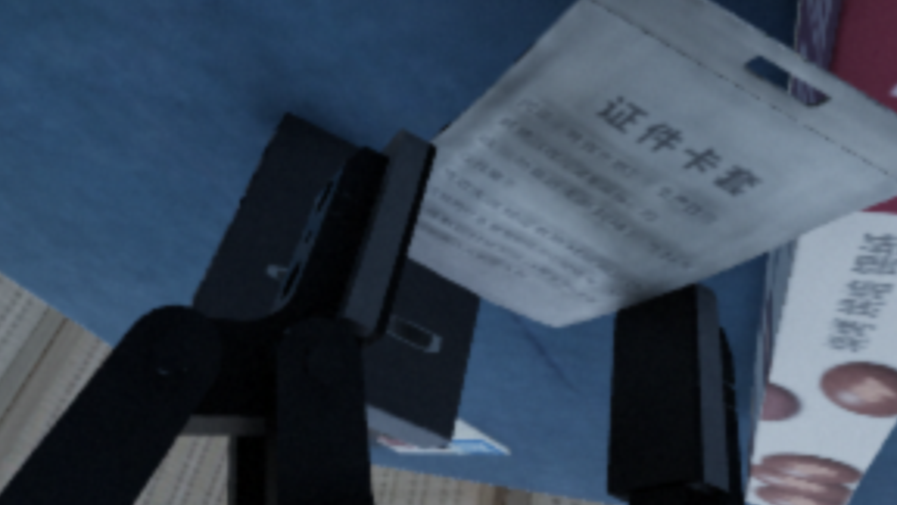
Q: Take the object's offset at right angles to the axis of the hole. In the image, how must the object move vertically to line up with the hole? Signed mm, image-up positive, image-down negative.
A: +18.3 mm

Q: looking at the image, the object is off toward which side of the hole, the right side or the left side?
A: the left side

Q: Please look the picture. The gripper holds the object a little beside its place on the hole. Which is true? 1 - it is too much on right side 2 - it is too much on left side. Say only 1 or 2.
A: 2

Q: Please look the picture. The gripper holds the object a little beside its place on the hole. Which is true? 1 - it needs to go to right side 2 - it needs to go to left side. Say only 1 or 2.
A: 1
